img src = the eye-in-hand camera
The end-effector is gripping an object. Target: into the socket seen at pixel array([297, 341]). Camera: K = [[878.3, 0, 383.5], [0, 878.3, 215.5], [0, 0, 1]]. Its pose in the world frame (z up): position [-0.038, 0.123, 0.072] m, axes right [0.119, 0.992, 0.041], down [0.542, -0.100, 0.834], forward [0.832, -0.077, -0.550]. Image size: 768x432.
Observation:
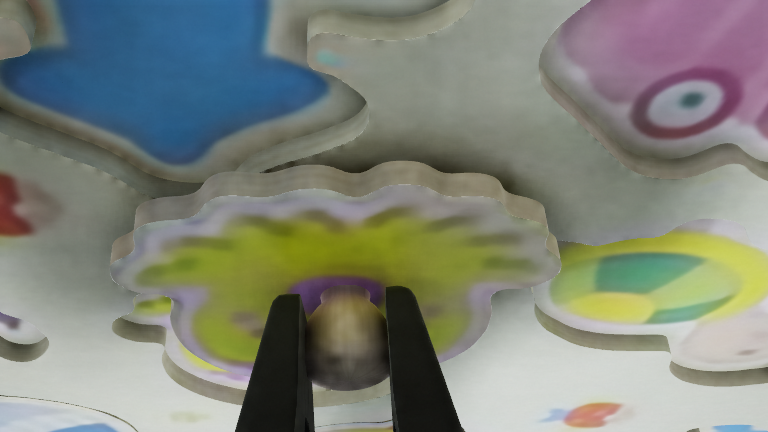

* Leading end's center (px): [338, 274]
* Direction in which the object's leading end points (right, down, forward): [-0.06, -0.83, 0.55]
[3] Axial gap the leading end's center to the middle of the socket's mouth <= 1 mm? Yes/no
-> No
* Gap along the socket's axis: 5.4 mm
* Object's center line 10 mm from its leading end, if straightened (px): [339, 339]
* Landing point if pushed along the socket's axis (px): [337, 241]
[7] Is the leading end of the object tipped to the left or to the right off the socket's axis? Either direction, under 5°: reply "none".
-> none
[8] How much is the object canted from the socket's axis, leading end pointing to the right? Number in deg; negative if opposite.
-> -1
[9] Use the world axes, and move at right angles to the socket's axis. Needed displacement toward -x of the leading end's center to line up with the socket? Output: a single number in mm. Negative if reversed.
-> -31.2
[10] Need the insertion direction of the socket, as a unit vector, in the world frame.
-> [0.00, 0.00, -1.00]
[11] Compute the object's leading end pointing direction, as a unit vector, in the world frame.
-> [0.00, -0.02, -1.00]
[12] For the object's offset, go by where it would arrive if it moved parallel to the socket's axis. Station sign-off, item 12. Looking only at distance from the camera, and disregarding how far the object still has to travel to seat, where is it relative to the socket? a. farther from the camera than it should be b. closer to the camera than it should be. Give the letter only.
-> b
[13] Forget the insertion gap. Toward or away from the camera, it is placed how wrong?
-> Too much toward the camera
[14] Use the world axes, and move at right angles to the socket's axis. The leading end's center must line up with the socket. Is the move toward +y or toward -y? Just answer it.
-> -y
